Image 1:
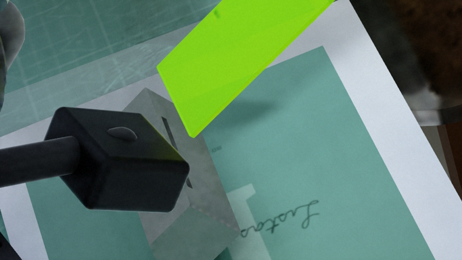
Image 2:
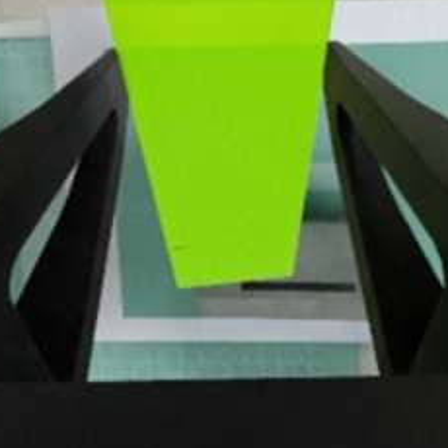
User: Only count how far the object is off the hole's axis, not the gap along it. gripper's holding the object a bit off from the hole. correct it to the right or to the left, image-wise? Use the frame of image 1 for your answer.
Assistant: to the right
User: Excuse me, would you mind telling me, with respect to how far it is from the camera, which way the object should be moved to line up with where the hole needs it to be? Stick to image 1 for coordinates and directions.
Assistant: Nearer the camera
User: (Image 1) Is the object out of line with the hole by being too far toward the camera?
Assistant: No
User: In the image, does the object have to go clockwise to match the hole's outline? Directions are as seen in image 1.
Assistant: Yes.
